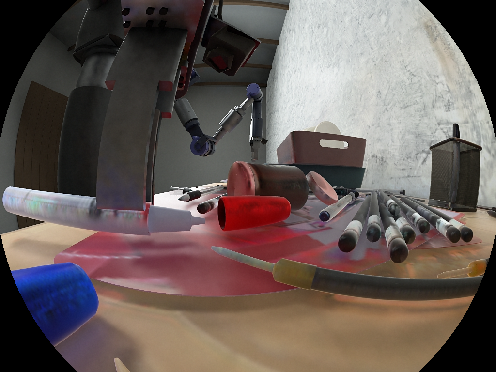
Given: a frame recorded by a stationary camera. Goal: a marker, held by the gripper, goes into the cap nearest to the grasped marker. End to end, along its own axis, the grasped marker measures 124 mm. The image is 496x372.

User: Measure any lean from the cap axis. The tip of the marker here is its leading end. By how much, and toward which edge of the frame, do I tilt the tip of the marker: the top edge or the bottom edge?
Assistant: 5° toward the top edge
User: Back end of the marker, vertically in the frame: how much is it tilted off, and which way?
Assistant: 5°, up
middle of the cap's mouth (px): (221, 213)
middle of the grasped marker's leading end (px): (204, 221)
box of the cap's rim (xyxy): [217, 198, 225, 228]
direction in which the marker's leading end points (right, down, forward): [0.92, 0.07, 0.38]
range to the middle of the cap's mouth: 8.0 cm
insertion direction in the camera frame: [0.92, -0.01, 0.40]
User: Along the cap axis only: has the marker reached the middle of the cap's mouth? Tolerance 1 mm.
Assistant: no
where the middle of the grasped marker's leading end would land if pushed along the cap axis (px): (221, 219)
